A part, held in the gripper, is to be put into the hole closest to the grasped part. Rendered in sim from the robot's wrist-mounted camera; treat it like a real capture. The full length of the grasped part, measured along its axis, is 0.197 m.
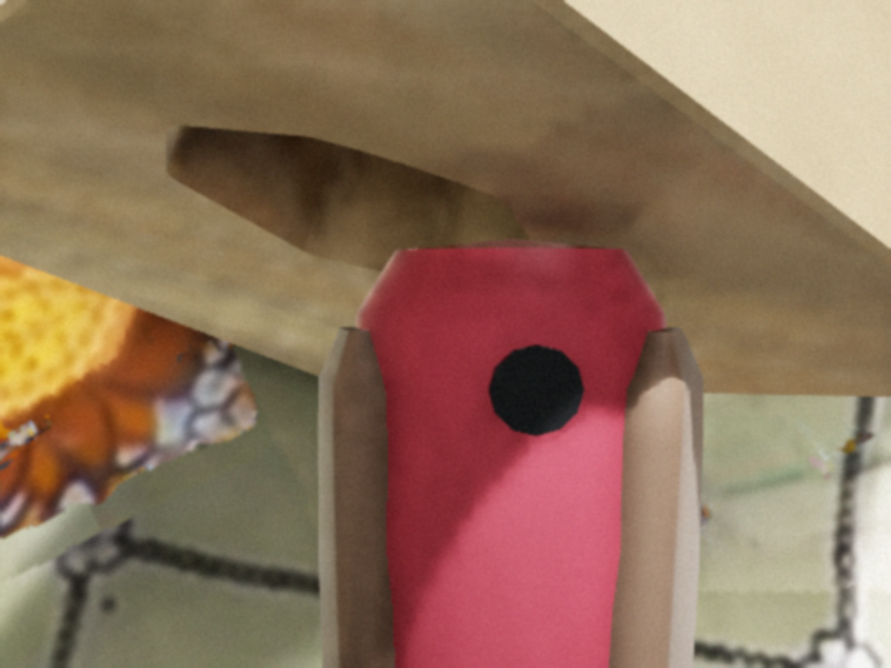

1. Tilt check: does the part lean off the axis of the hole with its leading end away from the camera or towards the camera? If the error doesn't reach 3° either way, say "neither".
towards
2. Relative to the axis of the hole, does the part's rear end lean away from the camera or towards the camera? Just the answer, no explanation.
away
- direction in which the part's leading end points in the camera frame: [0.01, -1.00, -0.05]
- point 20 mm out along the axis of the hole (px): (290, 419)
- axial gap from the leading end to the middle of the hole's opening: 4 mm
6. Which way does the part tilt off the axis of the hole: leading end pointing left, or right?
left
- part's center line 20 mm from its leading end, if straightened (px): (448, 489)
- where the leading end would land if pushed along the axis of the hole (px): (522, 194)
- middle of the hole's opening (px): (349, 212)
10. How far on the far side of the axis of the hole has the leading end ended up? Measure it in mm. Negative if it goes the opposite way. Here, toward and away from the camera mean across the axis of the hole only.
-16
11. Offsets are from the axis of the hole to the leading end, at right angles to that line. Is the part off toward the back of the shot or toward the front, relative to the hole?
Toward the front
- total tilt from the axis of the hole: 21°
